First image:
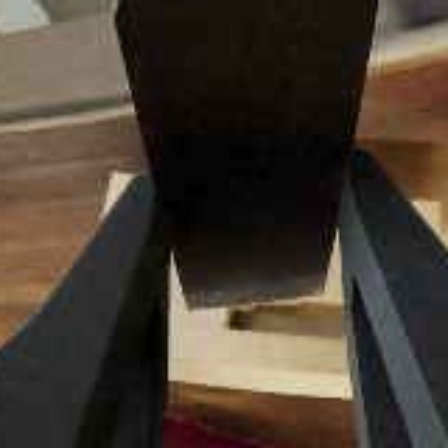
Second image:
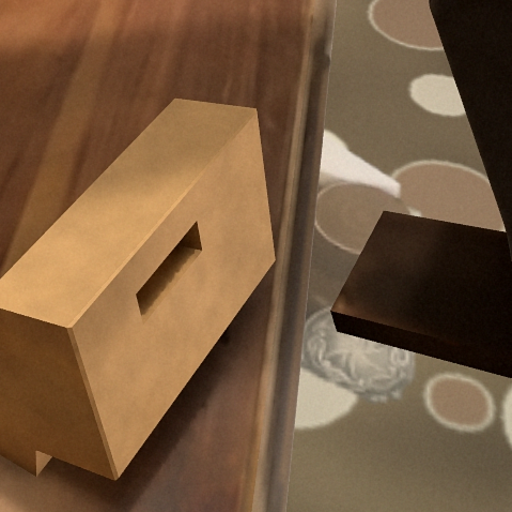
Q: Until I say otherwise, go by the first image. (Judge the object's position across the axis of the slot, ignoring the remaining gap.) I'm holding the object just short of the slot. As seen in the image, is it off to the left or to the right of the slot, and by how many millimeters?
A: To the left, 5 mm
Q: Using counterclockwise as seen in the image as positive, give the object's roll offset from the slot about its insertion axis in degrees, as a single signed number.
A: 14.7
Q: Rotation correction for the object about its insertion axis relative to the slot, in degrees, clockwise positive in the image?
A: +14.7
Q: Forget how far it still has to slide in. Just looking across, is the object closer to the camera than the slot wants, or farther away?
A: closer
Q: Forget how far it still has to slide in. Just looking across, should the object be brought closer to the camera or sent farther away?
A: farther away
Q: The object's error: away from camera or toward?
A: Toward the camera.
